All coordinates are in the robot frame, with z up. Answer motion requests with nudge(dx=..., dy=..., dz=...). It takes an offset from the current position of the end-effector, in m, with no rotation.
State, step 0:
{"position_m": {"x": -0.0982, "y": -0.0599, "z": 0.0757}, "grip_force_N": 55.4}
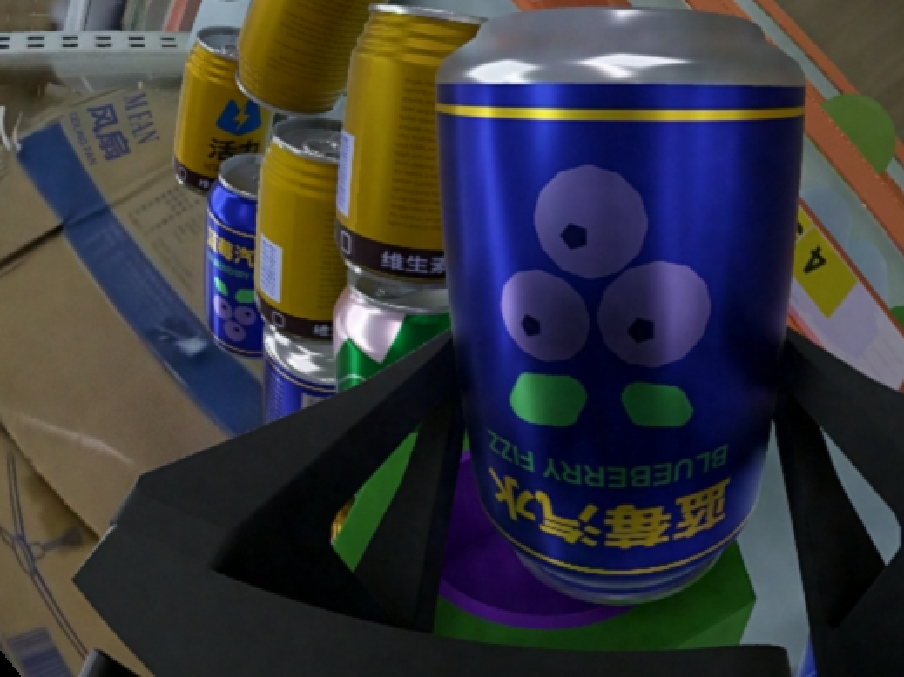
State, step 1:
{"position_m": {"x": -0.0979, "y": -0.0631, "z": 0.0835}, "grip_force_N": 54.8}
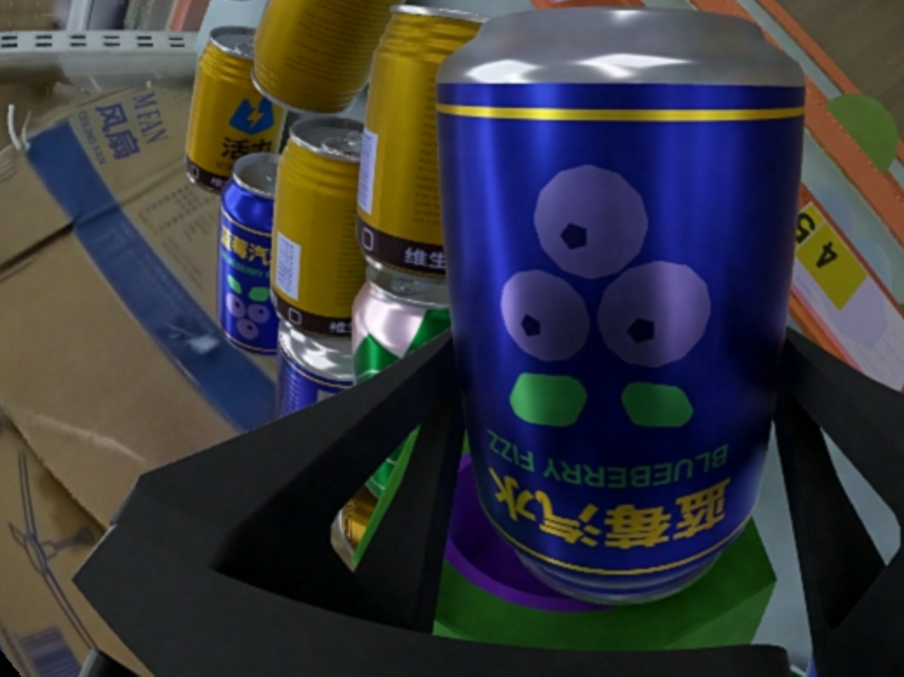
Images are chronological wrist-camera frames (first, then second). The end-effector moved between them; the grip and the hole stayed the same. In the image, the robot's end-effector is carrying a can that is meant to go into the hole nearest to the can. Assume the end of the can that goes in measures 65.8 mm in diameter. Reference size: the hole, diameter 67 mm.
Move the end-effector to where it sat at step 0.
nudge(dx=-0.0003, dy=0.0032, dz=-0.0078)
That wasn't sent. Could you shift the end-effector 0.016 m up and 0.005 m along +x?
nudge(dx=0.0050, dy=0.0000, dz=0.0160)
